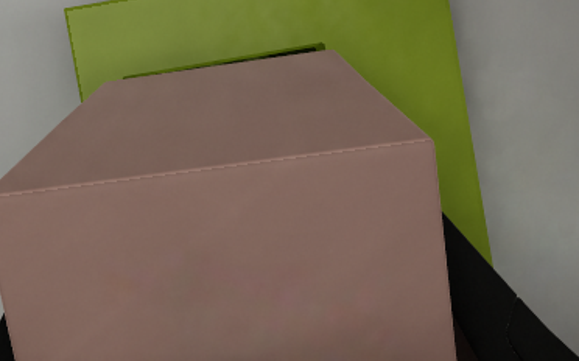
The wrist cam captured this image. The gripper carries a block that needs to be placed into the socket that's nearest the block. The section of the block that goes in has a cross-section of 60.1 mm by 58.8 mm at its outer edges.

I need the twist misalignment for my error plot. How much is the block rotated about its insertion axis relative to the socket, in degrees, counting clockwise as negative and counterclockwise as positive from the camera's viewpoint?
-1.8°
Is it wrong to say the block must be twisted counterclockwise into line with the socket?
No
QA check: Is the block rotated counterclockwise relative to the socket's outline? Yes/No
No
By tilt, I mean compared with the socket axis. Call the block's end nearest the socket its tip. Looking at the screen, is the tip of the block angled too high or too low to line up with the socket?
Too high
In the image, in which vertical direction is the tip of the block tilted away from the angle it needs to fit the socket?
Up
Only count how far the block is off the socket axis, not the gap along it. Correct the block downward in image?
No
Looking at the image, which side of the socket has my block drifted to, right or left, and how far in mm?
Left, 1 mm
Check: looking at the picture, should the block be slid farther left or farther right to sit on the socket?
Farther right
